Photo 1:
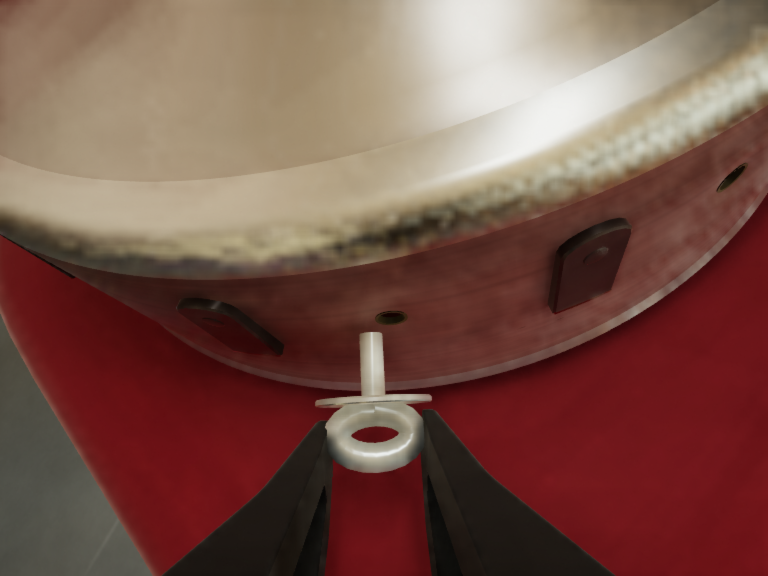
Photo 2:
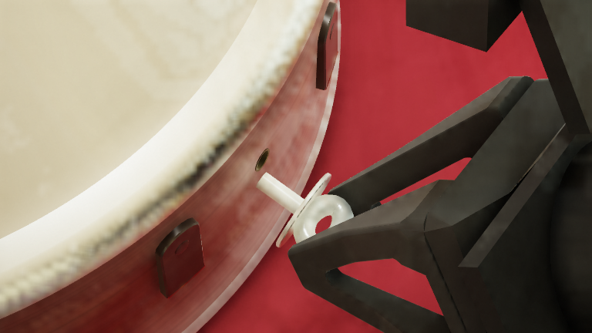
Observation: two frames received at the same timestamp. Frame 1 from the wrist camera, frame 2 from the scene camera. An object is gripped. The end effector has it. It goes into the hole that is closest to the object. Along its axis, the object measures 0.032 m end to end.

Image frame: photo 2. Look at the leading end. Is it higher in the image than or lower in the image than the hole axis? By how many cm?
0.5 cm lower
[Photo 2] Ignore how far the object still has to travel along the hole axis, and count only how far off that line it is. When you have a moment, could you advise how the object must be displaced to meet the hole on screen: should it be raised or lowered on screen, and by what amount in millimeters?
Raised, 5 mm
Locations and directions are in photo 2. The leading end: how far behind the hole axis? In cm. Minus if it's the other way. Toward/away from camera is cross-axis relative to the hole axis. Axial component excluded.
-0.2
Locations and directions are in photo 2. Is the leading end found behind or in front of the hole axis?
In front
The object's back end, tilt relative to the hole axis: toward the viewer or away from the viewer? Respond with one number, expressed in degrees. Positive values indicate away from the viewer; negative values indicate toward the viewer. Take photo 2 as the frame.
9
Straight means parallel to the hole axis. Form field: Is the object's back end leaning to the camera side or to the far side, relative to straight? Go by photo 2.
The back end leans 9° to the far side.
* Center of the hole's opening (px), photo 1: (391, 318)
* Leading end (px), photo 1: (370, 334)
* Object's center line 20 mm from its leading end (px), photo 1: (374, 419)
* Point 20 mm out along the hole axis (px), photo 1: (397, 401)
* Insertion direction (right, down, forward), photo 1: [-0.06, -0.88, 0.46]
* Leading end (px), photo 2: (261, 179)
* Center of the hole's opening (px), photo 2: (263, 160)
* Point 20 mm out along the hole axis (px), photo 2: (319, 190)
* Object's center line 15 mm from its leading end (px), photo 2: (301, 208)
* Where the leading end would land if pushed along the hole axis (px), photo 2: (253, 175)
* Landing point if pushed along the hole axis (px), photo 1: (370, 323)
